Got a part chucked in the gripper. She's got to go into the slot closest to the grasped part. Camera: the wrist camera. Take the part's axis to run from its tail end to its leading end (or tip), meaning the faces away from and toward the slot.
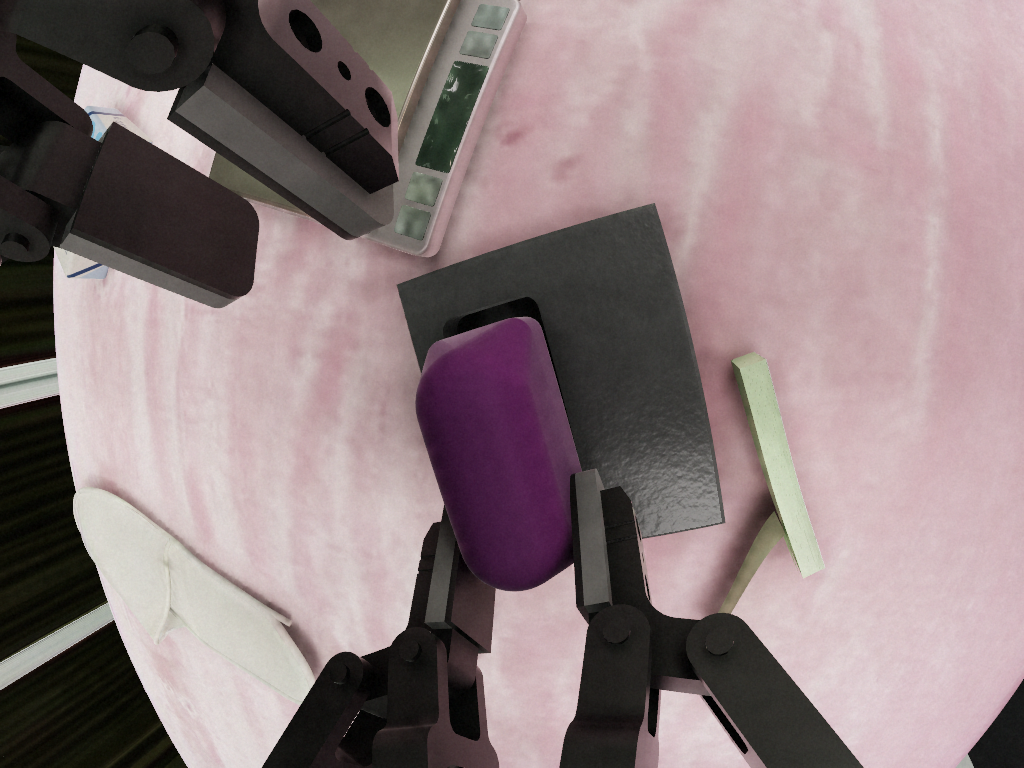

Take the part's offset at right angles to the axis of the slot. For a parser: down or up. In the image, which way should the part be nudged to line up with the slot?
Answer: up

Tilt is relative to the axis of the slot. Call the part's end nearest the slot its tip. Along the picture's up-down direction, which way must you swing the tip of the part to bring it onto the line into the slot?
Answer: Upward

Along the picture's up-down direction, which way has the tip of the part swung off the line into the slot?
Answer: Downward

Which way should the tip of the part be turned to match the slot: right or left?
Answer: Right

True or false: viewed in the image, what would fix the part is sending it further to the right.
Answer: False

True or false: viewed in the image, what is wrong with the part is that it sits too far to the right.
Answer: True

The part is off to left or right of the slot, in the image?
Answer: Right
